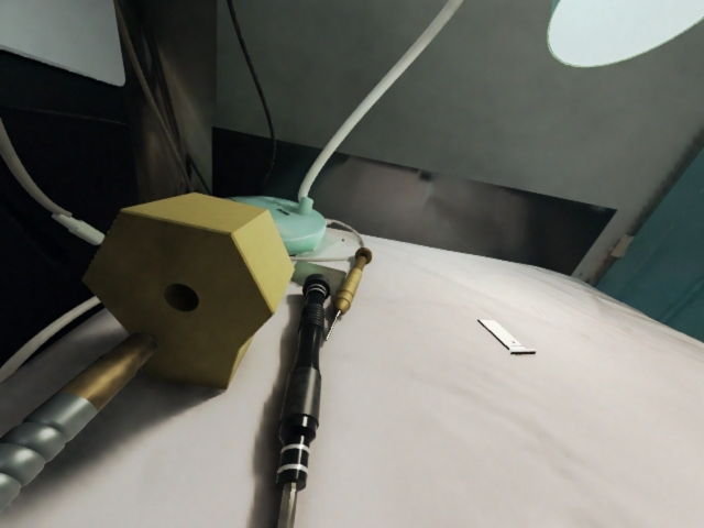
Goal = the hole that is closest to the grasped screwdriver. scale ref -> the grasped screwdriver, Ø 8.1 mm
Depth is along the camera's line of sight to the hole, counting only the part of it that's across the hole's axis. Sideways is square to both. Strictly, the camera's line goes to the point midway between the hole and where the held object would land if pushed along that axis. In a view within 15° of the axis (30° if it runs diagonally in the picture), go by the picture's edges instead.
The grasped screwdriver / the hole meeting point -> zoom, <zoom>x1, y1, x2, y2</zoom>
<zoom>60, 280, 270, 490</zoom>
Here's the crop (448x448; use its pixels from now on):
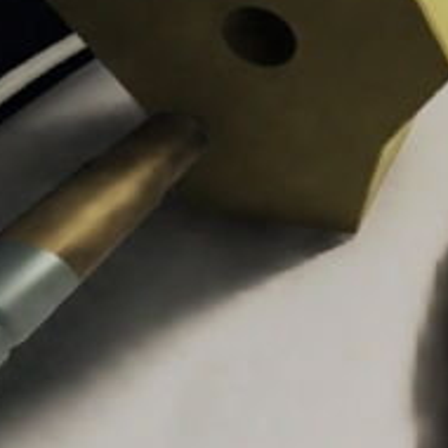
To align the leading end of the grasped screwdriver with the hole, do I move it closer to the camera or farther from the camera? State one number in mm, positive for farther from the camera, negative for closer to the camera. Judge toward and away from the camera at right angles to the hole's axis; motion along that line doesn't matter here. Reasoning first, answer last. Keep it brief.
Leading end at (186, 125), hole at (259, 37)
Gap along the axis ≈ 8.2 mm
Pushed straight in, it lands at (232, 83)
Its miss has a component of 54.9 px farther from the camera
Scale that way ≈ 5.82 px/mm
Offset = 54.9 / 5.82 = 9.4 mm
So: -9.4
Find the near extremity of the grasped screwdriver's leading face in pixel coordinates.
(201, 112)
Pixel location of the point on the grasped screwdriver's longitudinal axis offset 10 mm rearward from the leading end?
(111, 194)
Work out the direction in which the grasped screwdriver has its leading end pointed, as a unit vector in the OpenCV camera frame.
[0.02, -0.45, 0.89]
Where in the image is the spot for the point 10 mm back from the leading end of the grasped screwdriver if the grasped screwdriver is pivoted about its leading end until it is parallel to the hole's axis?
(114, 191)
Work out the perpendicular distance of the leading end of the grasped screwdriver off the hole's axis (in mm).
9.7
